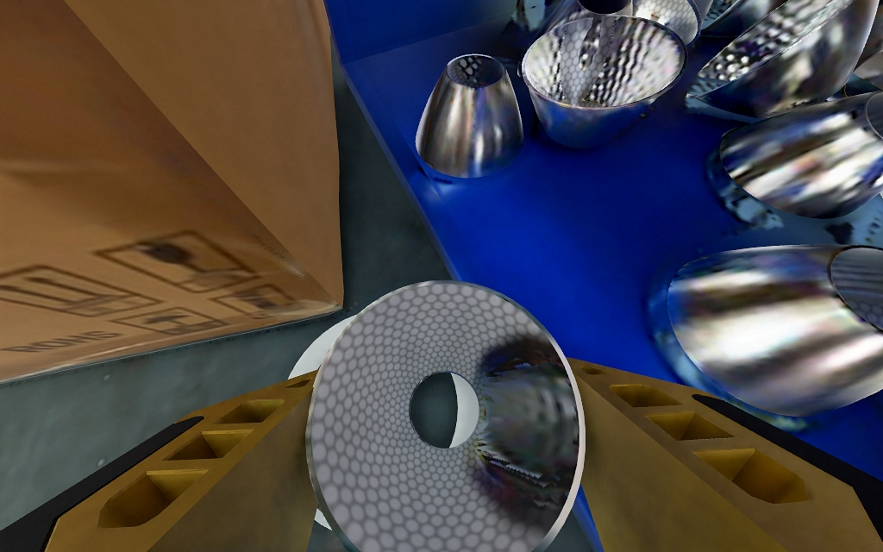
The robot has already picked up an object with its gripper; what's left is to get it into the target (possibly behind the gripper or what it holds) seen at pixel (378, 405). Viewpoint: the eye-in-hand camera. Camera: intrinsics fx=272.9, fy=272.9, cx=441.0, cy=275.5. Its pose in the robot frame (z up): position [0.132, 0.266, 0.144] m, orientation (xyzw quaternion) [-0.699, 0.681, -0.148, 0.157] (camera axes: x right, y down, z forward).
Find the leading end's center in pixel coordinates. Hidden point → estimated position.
(444, 407)
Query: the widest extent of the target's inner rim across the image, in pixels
188 px
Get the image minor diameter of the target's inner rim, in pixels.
162 px
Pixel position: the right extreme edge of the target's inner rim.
(461, 405)
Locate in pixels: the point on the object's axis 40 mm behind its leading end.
(444, 402)
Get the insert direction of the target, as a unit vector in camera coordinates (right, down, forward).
[0.01, 0.42, 0.91]
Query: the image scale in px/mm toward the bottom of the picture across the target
2.5
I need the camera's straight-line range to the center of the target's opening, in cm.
13.6 cm
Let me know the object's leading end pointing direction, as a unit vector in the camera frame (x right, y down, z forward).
[0.01, 0.47, 0.88]
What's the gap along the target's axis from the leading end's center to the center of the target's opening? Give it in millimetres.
Unclear from nearly end-on: probably 0 to 9 mm. A look from the side would settle it.
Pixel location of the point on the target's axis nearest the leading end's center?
(376, 406)
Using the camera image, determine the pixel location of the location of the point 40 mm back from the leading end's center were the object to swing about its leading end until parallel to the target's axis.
(444, 410)
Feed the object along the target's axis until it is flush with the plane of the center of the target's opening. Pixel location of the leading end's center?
(444, 407)
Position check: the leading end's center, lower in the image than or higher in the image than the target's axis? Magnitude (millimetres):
lower, 1 mm
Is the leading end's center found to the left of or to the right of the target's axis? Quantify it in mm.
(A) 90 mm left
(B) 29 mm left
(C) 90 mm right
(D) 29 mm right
D
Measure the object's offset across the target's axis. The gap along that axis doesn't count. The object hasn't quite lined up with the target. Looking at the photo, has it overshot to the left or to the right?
It has overshot to the right.
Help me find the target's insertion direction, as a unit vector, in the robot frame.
[0.00, 0.00, -1.00]
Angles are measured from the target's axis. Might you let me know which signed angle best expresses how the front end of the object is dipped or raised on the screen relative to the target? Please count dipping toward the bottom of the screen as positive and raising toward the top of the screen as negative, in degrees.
+3°
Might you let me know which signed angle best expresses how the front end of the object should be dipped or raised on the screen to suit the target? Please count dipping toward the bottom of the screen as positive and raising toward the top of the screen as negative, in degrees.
-3°
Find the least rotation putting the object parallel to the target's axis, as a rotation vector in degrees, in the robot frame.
[0, -3, 0]
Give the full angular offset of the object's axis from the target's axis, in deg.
3°
